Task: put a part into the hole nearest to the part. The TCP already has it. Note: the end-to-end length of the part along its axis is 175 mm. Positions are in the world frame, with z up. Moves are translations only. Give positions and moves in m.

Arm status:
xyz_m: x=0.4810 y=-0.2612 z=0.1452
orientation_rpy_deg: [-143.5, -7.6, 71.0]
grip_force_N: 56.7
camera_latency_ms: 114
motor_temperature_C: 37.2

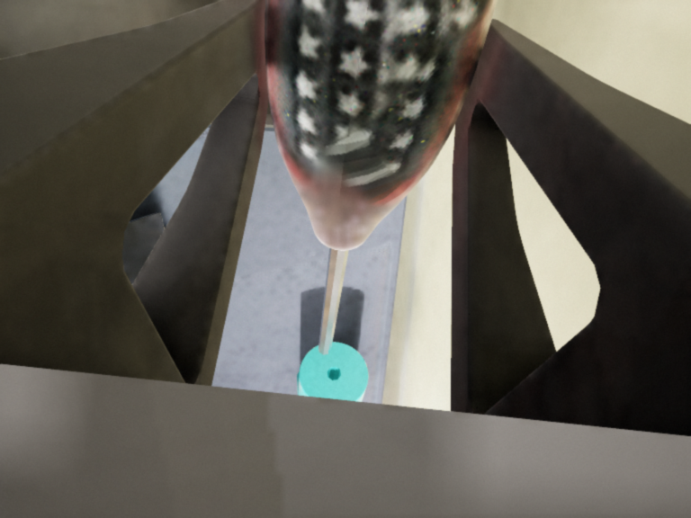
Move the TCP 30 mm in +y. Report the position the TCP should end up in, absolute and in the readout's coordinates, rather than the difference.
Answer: x=0.4810 y=-0.2312 z=0.1452
